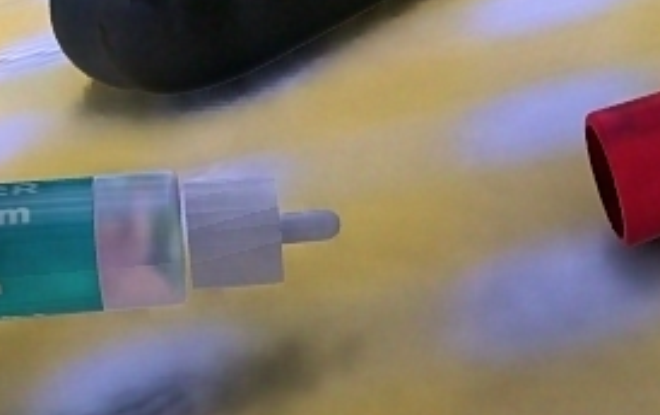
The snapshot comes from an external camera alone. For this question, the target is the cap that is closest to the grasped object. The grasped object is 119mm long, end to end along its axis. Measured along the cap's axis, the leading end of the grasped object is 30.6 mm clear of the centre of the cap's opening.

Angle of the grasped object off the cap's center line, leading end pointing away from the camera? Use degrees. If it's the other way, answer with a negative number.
5
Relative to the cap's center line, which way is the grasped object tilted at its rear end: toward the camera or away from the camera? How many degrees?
toward, 5°
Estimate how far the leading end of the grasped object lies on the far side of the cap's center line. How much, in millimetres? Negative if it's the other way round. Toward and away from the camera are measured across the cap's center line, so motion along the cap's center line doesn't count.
-1
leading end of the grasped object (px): (341, 223)
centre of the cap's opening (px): (605, 181)
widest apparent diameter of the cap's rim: 119 px
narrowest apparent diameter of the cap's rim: 19 px
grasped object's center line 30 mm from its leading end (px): (76, 245)
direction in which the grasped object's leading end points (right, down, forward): [0.99, -0.09, 0.12]
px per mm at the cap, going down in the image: 8.7
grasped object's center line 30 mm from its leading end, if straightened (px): (91, 304)
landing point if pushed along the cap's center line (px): (594, 141)
